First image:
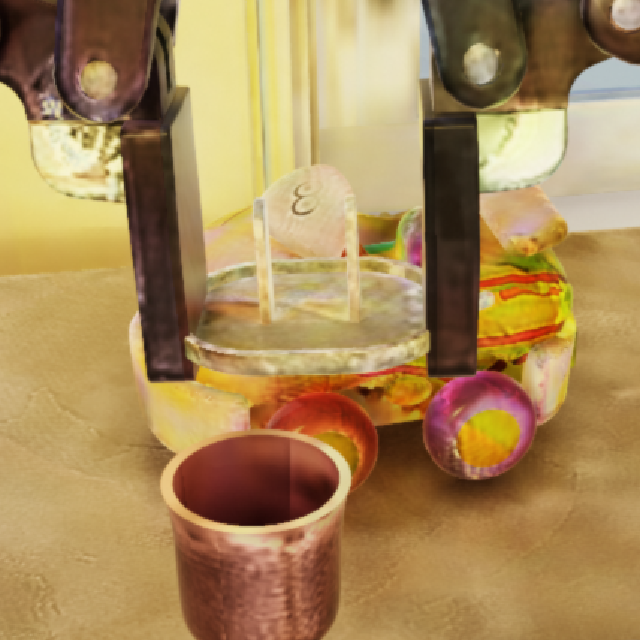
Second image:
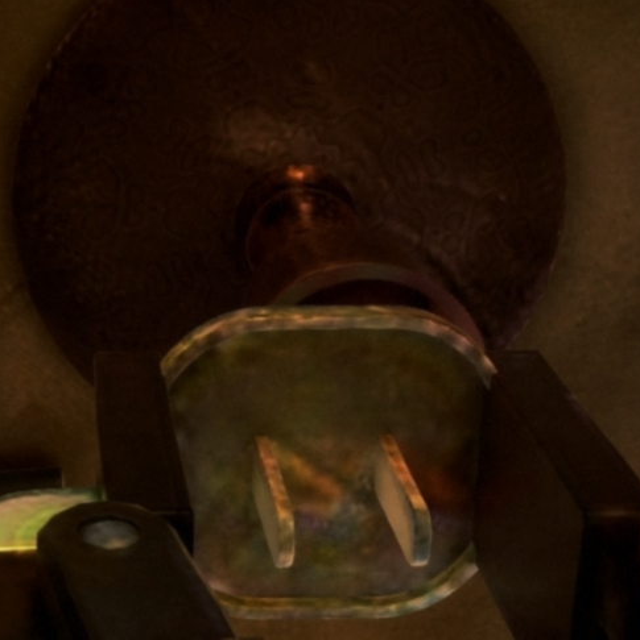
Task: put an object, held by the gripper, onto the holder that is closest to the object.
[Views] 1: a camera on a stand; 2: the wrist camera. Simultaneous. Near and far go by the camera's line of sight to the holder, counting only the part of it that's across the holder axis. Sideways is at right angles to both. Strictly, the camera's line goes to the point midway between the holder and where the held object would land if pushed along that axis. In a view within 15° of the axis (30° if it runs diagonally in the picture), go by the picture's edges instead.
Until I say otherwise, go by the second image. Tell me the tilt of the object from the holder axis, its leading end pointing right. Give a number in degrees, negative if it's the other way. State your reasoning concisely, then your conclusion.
Leading end at [319, 457]
10 mm back along its center line: [336, 502]
If it were straight, that would be at [332, 498]
The difference has a component of 2.6 px right
At about 10.27 px/mm, that's 2.6 / 10.27 = 0.3 mm
Its back end leans asin(0.3 / 10) = 2° that way, so its leading end points left
Answer: -2
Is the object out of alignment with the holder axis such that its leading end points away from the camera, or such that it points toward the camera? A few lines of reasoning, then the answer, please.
If it were straight, the object would be seen about 24° from end-on
It's seen about 27° from end-on
Its back end leans 27 - 24 = 3° away from the camera, so its leading end points toward the camera
Answer: Toward
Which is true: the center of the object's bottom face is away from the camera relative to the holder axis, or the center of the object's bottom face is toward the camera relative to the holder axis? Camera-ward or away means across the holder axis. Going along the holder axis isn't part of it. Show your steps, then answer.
The second image: leading end at [319, 457], holder at [364, 381]
The first image: leading end at [312, 324], holder at [256, 478]
Let g be the gap along the axis, d the offset away from the second image's camera, and s the offset to the right in the second image
s ≈ -7.7 mm
In the second image it looks 5.4 mm out along the axis: 0.38 g + 0.92 d + 0.05 s = 5.4
In the first image it looks 21.9 mm out along the axis: 0.84 g + 0.52 d - 0.15 s = 21.9
Solving: g = 28.0 mm, d = -5.3 mm
Answer: Toward
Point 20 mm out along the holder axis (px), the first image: [251, 365]
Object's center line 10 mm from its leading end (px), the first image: [308, 259]
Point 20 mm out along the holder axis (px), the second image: [393, 446]
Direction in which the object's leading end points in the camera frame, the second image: [0.00, -0.30, 0.96]
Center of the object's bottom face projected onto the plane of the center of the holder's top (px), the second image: [288, 365]
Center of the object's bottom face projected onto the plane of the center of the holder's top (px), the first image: [314, 486]
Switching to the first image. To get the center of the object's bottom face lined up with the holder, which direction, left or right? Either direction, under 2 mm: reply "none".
Left
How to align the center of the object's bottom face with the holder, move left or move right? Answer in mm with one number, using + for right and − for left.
-9.0
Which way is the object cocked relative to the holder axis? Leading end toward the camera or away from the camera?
Toward
